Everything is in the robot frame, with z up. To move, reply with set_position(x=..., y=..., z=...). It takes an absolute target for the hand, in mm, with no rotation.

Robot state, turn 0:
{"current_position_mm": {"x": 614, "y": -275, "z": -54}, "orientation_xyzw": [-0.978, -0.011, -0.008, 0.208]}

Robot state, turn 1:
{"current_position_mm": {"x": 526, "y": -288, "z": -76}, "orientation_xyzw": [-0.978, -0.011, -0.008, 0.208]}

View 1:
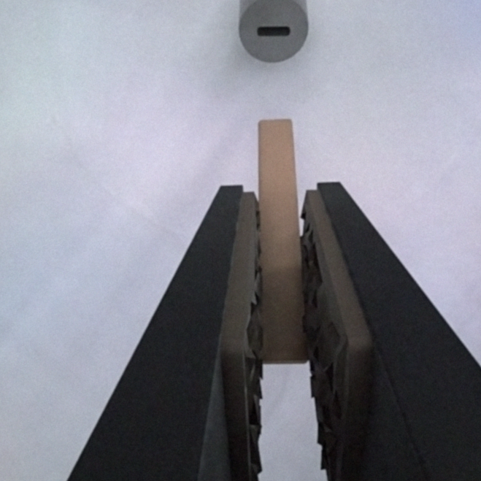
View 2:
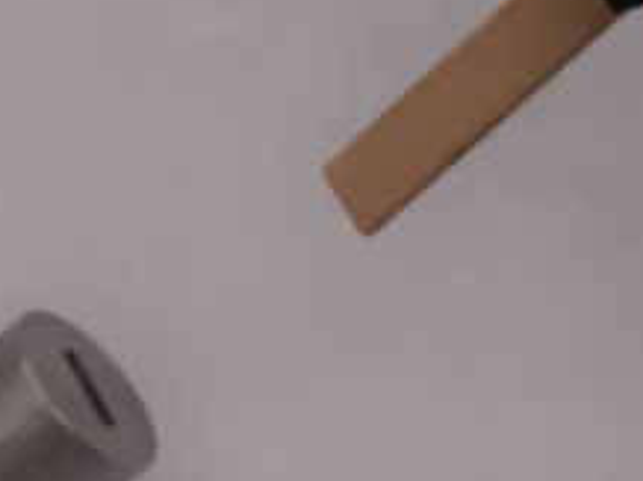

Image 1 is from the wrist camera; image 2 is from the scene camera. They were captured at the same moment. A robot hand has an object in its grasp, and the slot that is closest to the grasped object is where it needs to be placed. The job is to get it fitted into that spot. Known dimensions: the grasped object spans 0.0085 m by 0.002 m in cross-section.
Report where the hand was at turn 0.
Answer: {"x": 614, "y": -275, "z": -54}
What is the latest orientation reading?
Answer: [-0.978, -0.011, -0.008, 0.208]
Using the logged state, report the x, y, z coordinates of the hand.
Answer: {"x": 526, "y": -288, "z": -76}
